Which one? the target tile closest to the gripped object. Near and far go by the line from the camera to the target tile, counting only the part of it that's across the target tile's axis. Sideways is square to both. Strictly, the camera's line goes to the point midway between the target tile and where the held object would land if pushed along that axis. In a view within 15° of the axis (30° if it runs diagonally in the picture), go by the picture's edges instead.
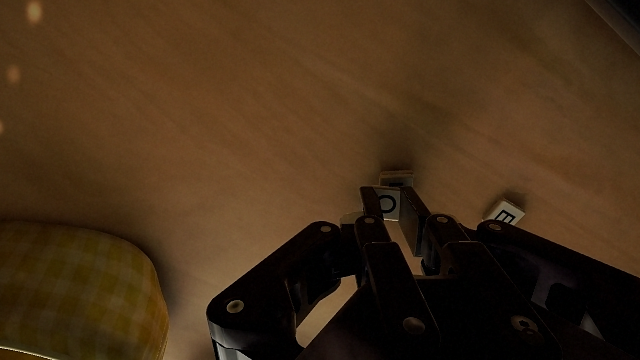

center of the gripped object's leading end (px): [384, 201]
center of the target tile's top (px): [396, 191]
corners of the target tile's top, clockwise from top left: [380, 177], [414, 175], [411, 205], [378, 207]
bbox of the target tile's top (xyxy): [378, 175, 414, 207]
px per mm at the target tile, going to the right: 1.8
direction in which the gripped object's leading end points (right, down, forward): [0.02, -0.26, 0.97]
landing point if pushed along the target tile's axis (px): [382, 198]

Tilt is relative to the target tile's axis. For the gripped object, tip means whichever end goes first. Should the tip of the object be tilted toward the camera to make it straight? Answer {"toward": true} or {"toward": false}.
{"toward": true}

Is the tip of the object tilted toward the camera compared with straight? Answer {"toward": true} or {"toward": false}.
{"toward": false}

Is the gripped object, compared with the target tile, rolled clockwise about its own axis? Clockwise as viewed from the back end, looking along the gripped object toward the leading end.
yes

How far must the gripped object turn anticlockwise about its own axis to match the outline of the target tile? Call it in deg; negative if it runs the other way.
9
